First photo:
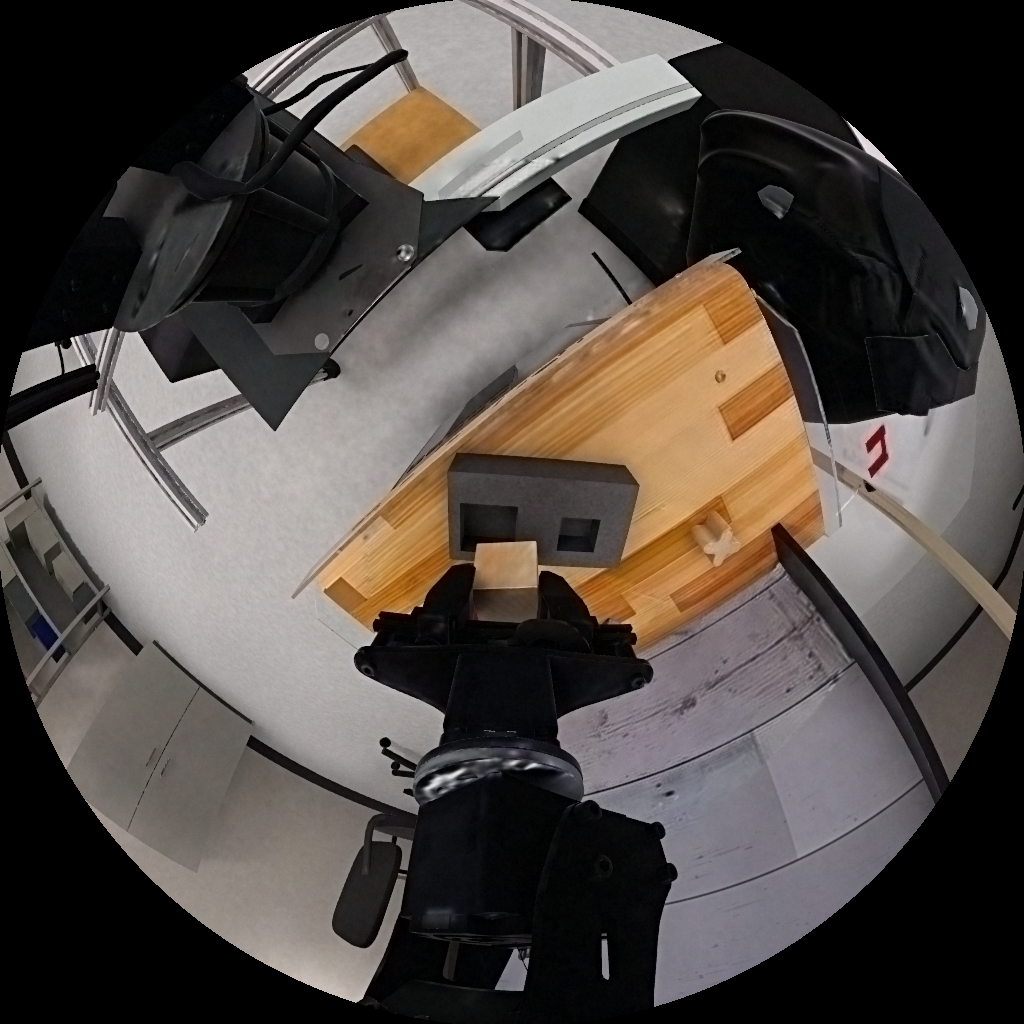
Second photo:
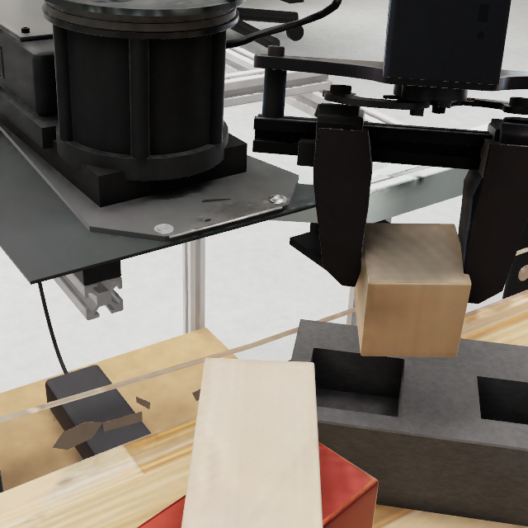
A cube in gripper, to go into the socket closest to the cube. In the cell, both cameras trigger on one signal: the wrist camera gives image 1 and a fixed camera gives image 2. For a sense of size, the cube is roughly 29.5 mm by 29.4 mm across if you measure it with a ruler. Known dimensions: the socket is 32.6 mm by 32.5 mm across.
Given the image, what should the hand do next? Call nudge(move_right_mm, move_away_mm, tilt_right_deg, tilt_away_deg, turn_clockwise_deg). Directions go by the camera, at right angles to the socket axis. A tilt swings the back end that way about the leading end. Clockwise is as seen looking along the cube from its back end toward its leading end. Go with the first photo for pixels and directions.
nudge(-13.0, -2.3, 0, -10, 9)
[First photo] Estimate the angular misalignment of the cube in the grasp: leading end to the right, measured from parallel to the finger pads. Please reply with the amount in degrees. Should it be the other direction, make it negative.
0
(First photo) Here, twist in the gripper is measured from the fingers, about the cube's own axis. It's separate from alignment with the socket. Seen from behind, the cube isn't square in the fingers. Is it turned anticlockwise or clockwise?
anticlockwise
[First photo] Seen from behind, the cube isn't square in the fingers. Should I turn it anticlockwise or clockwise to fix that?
clockwise
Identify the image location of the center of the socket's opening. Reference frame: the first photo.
(488, 529)
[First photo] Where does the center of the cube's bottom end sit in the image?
(509, 562)
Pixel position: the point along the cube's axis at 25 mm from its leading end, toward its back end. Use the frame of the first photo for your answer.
(507, 600)
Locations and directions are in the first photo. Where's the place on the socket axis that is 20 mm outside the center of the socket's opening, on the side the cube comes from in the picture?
(485, 549)
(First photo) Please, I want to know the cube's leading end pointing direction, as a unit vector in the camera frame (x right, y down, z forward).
[0.03, -0.62, 0.79]
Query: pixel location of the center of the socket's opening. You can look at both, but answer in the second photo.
(355, 380)
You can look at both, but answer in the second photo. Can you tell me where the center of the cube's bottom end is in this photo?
(402, 324)
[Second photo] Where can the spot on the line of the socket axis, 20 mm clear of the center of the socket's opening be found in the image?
(361, 331)
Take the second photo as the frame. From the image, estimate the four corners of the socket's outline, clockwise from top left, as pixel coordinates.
(313, 347), (404, 358), (402, 417), (302, 404)
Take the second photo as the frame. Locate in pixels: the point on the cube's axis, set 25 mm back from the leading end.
(411, 263)
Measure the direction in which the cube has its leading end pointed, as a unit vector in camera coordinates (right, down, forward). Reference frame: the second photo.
[0.00, 0.78, 0.63]
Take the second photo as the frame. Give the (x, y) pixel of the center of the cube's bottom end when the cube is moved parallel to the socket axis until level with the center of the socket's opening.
(393, 390)
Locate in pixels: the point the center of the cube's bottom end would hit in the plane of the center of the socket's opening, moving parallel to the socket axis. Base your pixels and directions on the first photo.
(510, 535)
